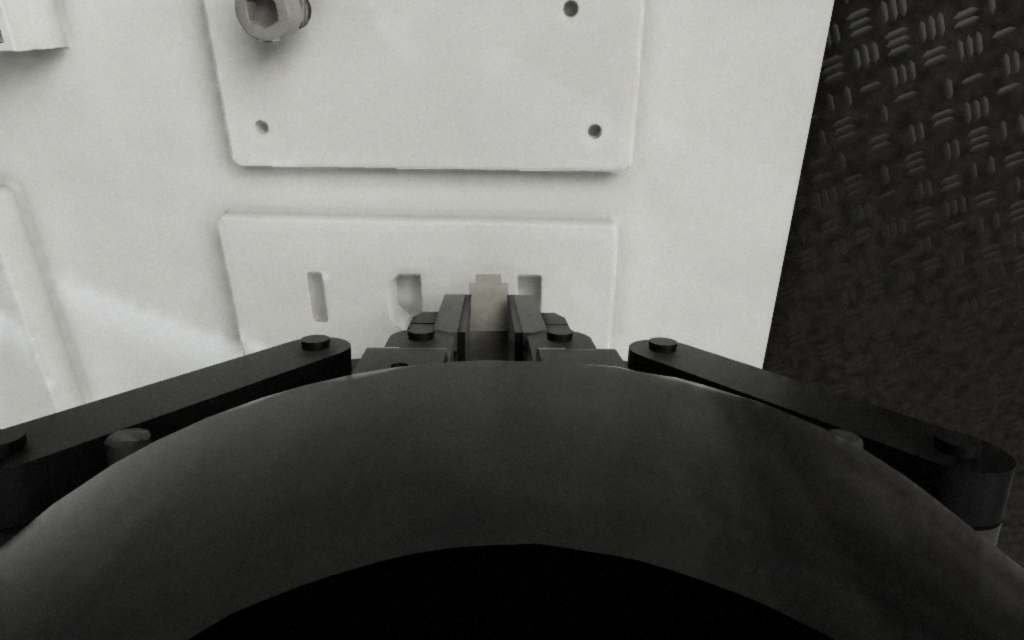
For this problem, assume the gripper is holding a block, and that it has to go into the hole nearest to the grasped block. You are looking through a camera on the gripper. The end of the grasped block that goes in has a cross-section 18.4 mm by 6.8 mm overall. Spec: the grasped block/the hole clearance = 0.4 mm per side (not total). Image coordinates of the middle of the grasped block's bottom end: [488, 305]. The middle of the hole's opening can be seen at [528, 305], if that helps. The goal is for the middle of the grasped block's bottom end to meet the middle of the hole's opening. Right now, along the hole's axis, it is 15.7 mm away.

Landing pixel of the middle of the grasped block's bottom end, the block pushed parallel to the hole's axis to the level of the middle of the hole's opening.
[493, 283]
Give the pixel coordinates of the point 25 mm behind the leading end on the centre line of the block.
[489, 347]
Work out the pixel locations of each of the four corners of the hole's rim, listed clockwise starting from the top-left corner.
[516, 274], [541, 275], [540, 334], [515, 333]
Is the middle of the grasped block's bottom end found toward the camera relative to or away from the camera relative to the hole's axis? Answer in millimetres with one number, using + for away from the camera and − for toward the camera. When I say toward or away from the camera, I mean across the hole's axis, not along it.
-5.3
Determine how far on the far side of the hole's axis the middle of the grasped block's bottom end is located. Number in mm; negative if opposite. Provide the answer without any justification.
-5.3
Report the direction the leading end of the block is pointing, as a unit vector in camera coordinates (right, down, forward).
[-0.04, -0.43, 0.90]
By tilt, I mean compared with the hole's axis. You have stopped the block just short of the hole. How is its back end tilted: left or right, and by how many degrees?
Right, 6°
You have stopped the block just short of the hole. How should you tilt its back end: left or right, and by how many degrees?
Left, 6°
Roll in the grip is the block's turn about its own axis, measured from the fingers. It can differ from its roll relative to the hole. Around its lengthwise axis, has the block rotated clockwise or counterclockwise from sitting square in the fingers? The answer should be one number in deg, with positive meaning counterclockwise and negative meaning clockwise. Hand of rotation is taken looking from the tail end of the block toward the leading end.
+1
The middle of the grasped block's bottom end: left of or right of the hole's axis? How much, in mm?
left, 11.3 mm
